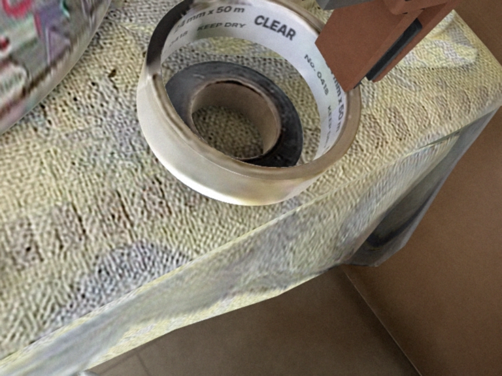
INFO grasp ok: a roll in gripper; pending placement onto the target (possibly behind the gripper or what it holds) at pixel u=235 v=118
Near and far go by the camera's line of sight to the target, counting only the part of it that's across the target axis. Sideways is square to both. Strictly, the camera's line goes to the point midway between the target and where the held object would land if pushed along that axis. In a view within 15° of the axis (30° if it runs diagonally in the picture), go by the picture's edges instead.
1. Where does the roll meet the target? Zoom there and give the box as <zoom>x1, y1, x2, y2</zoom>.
<zoom>110, 0, 400, 290</zoom>
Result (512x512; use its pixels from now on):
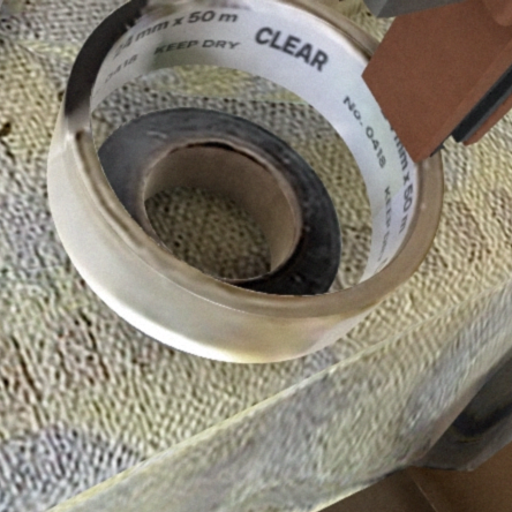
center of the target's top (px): (220, 209)
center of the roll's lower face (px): (229, 193)
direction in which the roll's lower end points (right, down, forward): [-0.33, 0.37, 0.87]
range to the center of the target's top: 23.6 cm
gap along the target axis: 6.6 mm
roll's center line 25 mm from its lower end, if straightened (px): (260, 132)
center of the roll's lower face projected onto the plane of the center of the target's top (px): (222, 208)
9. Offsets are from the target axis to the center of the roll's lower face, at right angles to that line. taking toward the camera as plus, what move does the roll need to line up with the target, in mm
+0.7 mm
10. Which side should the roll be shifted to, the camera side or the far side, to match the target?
The camera side, 0.7 mm.
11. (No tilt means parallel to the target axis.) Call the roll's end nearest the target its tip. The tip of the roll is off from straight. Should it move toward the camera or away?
toward
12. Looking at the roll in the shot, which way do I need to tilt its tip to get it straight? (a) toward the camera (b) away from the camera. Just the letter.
a
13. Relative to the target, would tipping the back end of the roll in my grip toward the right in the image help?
No
